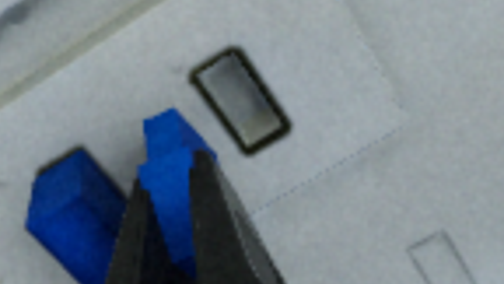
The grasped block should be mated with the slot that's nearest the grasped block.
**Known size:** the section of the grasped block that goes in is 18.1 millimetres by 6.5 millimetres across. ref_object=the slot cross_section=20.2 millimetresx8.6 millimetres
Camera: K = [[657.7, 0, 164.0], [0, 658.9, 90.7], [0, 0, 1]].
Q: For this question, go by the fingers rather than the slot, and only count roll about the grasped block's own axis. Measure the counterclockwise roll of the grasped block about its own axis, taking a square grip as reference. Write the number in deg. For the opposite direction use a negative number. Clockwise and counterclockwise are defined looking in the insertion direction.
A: -0.9
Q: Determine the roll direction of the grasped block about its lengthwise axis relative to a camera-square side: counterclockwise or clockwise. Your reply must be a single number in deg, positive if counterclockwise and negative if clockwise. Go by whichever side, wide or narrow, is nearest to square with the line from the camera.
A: 20.2
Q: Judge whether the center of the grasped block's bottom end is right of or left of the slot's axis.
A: left
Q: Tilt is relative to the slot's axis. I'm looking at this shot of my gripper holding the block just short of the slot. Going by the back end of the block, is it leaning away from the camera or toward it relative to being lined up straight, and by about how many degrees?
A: Away from the camera, 23.4°
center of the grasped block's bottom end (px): [181, 137]
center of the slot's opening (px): [241, 103]
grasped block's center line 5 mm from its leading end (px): [185, 160]
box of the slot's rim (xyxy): [195, 51, 285, 150]
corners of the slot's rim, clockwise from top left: [195, 76], [234, 51], [285, 128], [248, 150]
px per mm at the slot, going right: 5.2
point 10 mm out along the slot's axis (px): [251, 127]
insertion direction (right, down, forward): [-0.08, -0.43, 0.90]
